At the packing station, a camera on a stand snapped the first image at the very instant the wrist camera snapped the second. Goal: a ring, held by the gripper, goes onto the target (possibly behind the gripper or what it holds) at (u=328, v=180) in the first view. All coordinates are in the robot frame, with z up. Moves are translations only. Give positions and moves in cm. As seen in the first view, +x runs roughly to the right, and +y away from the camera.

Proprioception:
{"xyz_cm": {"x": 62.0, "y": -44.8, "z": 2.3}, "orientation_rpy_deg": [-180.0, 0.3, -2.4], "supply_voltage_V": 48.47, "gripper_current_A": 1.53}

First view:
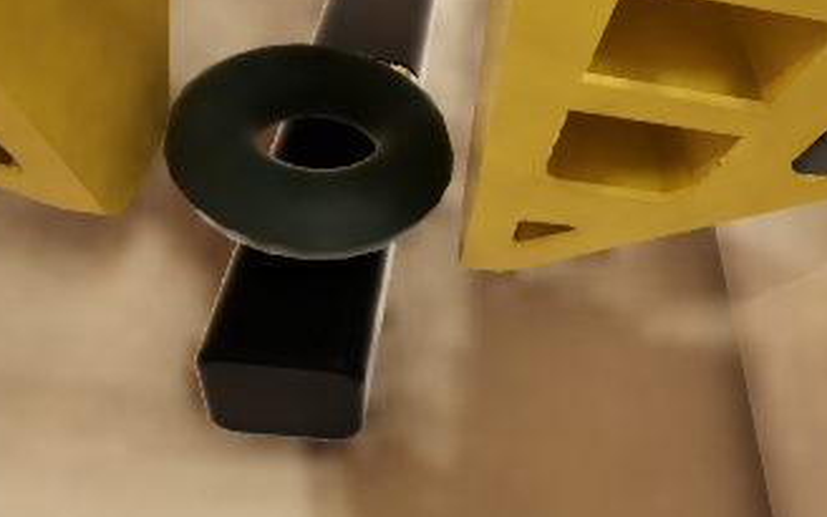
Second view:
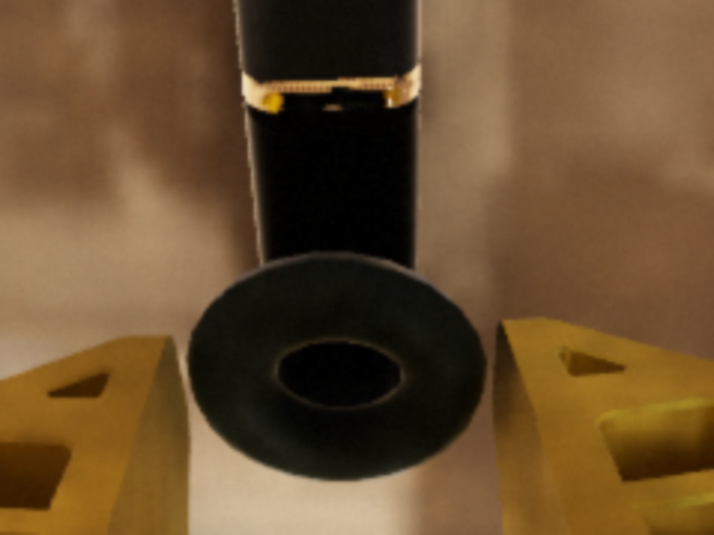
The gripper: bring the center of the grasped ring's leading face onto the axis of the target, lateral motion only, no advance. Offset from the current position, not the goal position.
{"x": 0.1, "y": 0.3, "z": 0.0}
